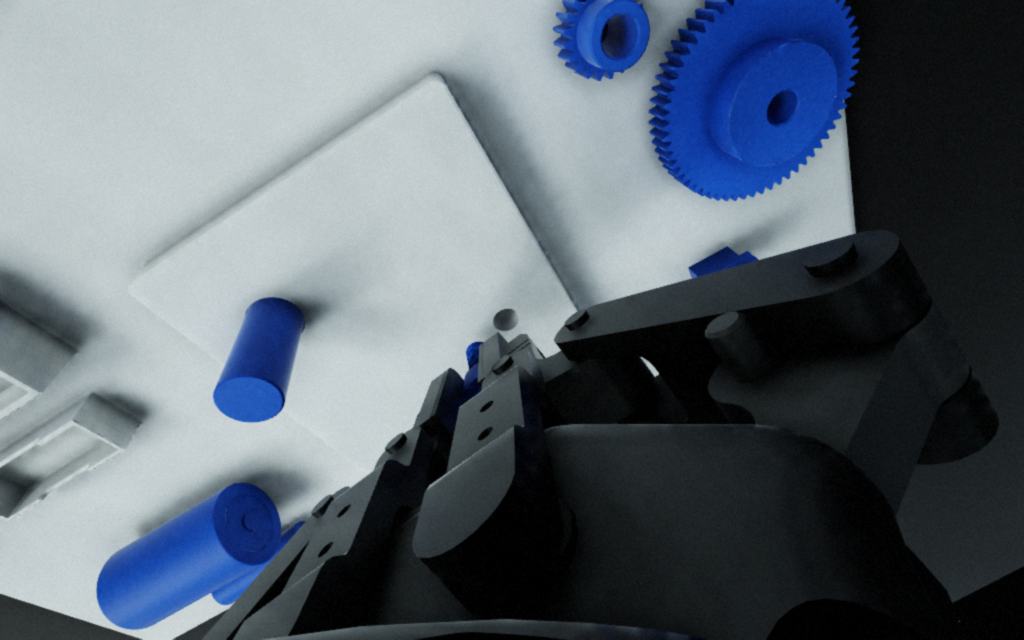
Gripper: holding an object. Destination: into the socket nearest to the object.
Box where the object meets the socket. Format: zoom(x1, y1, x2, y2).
zoom(400, 280, 540, 420)
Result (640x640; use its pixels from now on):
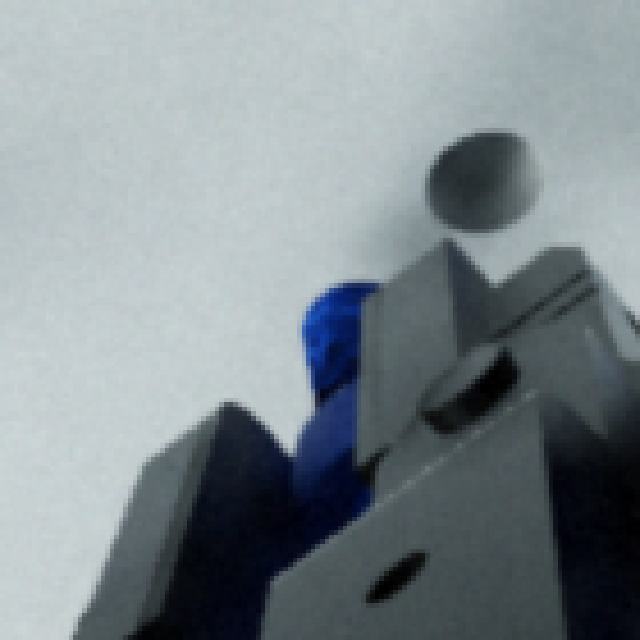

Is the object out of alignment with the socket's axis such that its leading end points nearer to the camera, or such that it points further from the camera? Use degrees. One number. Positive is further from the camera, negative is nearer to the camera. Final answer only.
12.6

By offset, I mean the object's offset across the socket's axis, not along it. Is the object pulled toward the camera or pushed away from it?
pushed

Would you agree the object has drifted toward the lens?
No

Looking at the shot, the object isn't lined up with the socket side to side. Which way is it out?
Left

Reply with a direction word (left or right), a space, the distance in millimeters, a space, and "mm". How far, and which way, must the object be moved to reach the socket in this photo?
right 12 mm

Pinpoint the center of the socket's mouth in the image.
(486, 183)

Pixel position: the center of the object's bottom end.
(356, 328)

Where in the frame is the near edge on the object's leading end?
(340, 279)

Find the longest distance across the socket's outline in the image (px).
119 px

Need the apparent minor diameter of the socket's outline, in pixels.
96 px

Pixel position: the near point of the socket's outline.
(473, 136)

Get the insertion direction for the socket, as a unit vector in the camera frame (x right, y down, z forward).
[-0.21, -0.55, 0.81]

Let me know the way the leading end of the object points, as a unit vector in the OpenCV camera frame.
[-0.17, -0.37, 0.91]

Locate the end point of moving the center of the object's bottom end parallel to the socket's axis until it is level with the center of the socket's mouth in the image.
(343, 277)
